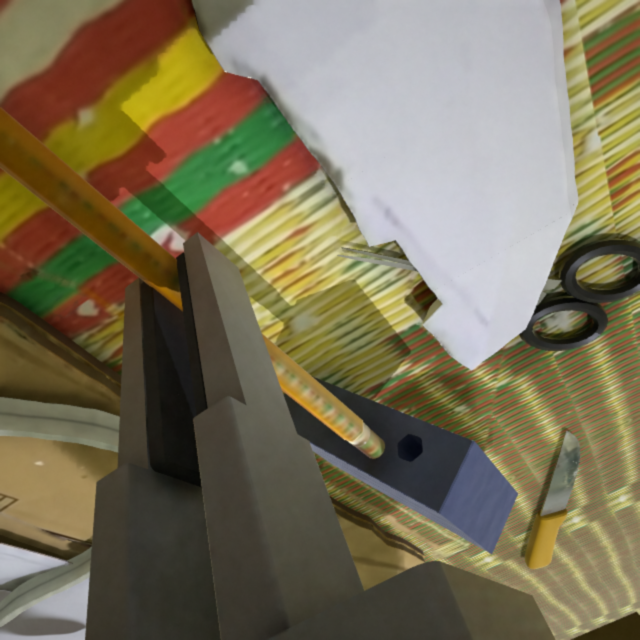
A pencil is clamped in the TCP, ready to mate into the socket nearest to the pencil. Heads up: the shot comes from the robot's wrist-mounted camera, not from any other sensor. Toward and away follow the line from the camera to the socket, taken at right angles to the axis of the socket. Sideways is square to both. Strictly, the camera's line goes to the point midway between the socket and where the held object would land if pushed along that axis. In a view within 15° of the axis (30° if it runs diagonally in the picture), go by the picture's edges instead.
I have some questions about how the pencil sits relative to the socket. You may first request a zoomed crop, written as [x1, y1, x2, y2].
[330, 390, 480, 540]
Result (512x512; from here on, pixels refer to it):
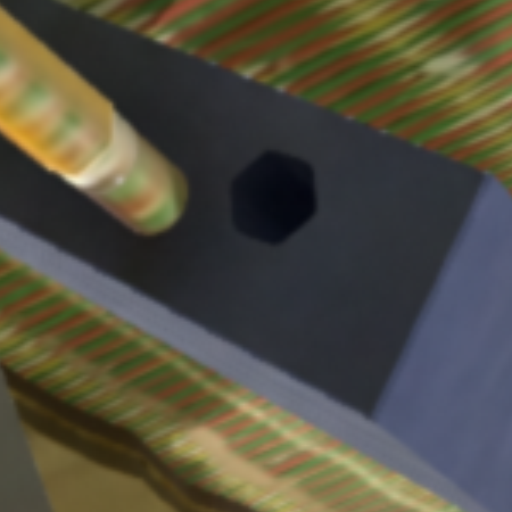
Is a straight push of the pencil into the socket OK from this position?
No. Tilt the pencil's back end 6° to the near side, pivoting on its leading end. Move the pencil 7.1 mm toward the top of the picture and 6.3 mm to the near side. Then push it straight in.
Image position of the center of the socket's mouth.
(272, 196)
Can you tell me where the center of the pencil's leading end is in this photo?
(160, 203)
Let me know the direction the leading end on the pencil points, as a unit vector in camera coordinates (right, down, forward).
[0.58, 0.57, 0.58]
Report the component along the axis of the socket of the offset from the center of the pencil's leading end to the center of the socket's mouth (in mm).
3.5
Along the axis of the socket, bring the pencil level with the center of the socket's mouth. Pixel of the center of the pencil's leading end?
(177, 217)
